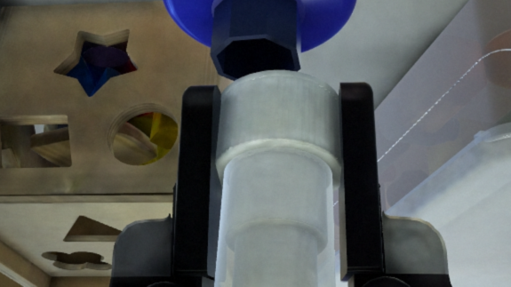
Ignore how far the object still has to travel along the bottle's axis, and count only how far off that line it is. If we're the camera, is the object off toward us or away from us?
toward us
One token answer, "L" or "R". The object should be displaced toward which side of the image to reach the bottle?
L
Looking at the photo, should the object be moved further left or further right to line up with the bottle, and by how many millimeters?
Further left, 5.8 mm
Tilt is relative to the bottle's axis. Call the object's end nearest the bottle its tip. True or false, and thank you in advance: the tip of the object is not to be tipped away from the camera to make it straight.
True
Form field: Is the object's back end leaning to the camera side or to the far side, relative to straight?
The back end leans 6.2° to the camera side.
